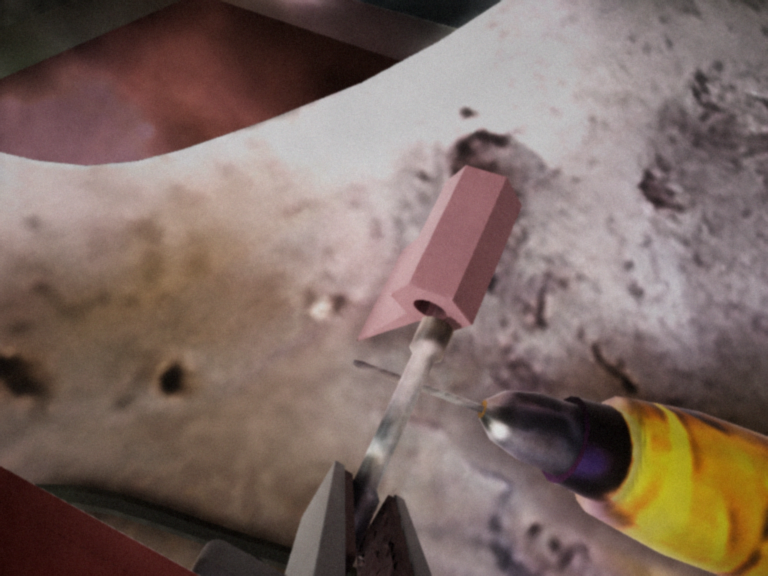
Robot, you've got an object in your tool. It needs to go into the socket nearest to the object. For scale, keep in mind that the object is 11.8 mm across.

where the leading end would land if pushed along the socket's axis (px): (441, 318)
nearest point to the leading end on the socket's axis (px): (426, 316)
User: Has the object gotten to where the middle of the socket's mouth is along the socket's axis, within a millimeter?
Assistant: no
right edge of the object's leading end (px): (453, 332)
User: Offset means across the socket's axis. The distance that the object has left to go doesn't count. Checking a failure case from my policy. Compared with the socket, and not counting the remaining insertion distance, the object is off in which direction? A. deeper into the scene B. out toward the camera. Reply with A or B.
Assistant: A
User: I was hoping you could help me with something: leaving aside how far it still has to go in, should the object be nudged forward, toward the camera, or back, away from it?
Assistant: forward
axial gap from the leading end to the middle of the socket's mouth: 2.9 mm
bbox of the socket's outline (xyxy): [413, 299, 447, 319]
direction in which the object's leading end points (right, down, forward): [0.42, -0.81, 0.41]
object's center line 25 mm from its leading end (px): (409, 388)
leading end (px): (437, 325)
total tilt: 1°
